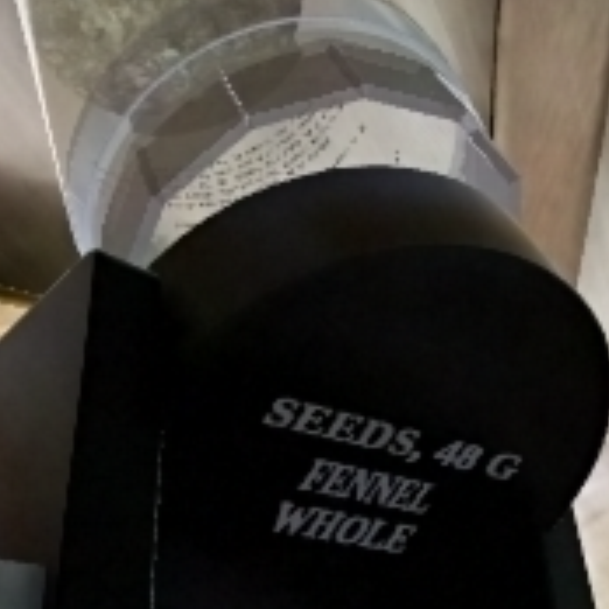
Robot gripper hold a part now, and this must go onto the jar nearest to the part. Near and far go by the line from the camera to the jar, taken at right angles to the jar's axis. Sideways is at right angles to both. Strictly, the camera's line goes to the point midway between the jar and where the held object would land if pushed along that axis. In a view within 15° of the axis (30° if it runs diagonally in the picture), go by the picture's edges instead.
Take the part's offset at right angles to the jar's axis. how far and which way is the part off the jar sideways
4.7 mm left
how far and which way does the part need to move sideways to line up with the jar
4.7 mm right
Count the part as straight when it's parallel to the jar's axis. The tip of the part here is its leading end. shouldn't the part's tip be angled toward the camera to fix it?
yes
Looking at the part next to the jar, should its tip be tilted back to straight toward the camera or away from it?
Its tip should be tilted back toward the camera.
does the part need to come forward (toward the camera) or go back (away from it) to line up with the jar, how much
forward, 7.5 mm
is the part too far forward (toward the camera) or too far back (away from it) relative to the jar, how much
too far back, 7.5 mm
